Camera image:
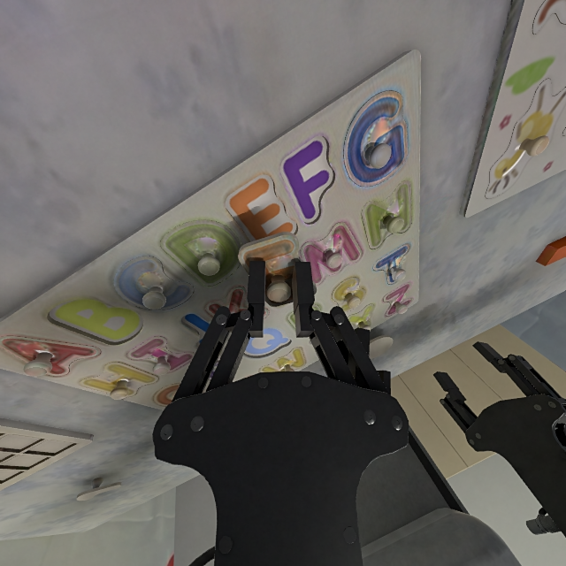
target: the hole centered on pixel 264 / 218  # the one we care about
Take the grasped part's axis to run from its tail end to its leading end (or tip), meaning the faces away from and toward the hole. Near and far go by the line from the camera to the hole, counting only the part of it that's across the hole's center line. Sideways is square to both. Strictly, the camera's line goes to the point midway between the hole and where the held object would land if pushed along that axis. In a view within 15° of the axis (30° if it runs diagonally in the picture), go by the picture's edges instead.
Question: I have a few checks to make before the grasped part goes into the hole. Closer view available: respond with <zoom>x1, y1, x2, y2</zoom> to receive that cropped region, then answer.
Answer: <zoom>180, 160, 380, 360</zoom>
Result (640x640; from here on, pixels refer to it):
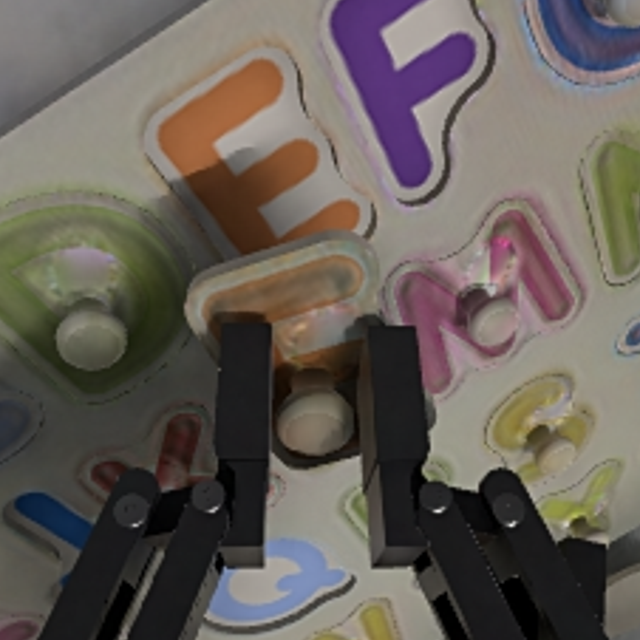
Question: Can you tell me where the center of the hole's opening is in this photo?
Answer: [270, 186]
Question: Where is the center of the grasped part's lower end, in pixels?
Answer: [320, 358]
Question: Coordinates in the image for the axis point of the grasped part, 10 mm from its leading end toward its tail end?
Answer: [322, 399]
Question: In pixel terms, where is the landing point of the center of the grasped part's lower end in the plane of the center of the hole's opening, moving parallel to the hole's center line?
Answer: [266, 258]
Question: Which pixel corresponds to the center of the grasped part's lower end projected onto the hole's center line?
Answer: [329, 278]
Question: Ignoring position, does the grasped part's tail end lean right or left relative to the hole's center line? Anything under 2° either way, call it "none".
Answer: left
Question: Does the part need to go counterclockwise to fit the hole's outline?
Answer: Yes
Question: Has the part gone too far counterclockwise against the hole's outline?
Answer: No
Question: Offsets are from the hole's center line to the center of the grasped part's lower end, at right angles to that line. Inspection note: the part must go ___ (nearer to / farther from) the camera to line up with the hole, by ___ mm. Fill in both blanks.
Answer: Nearer to, 13.0 mm
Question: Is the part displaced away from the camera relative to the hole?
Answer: Yes
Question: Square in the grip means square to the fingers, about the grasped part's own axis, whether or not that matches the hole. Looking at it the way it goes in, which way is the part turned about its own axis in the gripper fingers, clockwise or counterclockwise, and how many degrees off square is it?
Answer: 23° counterclockwise
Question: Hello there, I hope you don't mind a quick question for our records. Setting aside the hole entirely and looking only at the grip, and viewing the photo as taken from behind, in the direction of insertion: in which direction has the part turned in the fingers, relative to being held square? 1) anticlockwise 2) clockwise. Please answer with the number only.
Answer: 1
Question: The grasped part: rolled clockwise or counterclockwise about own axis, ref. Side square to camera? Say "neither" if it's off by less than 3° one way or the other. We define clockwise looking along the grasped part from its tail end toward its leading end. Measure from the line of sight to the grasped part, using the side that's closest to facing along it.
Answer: counterclockwise
